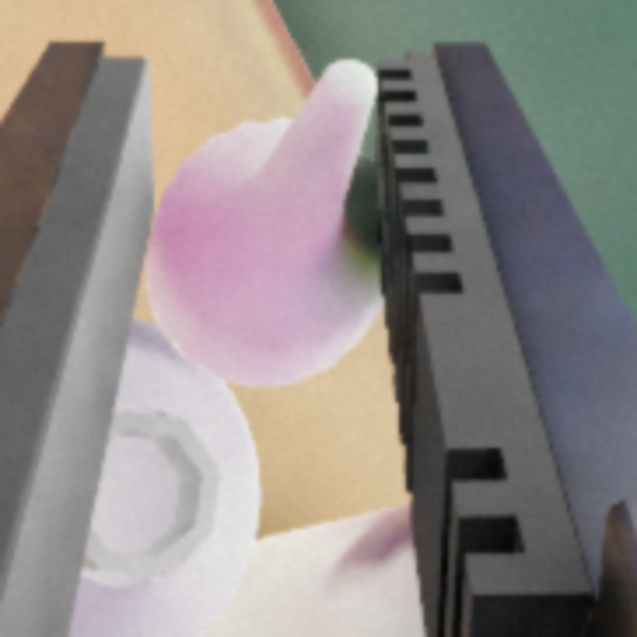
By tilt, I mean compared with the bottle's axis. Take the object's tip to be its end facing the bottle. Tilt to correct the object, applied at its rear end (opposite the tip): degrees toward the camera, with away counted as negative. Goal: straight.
-9°
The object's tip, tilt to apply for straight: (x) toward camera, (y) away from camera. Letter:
x
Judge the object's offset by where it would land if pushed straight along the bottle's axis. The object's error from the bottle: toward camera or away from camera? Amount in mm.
Away from camera, 9 mm.
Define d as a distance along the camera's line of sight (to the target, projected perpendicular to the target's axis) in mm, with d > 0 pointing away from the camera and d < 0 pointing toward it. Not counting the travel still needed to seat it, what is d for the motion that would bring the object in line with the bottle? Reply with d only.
-9
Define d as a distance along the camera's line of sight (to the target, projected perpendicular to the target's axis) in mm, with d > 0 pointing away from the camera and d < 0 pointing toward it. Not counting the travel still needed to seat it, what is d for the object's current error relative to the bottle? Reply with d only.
9
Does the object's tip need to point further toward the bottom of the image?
No
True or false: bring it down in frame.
True
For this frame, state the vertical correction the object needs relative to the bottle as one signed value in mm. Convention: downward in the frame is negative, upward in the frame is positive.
-12 mm
